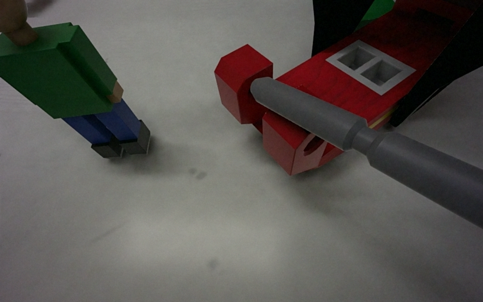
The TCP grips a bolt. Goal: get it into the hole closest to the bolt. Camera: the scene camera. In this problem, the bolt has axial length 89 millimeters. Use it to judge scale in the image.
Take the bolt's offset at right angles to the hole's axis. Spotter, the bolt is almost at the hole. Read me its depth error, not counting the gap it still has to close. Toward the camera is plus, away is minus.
+11.0 mm

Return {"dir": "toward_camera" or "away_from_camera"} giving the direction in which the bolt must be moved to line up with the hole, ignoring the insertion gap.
{"dir": "away_from_camera"}

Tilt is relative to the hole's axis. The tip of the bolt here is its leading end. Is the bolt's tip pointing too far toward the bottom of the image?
Yes

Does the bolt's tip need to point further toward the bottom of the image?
No

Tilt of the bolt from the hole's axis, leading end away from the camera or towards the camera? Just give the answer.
away

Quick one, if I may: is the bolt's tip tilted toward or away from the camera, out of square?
Away

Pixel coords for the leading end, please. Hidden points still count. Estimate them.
(256, 86)

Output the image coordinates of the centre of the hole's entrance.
(258, 91)

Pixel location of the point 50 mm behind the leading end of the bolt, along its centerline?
(437, 176)

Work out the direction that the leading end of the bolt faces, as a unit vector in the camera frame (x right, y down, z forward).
[-0.58, -0.49, 0.65]

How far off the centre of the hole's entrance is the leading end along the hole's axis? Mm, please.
5.8 mm

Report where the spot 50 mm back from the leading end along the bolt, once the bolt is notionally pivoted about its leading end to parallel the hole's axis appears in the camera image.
(400, 213)

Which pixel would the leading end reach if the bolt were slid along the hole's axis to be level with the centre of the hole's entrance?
(245, 76)
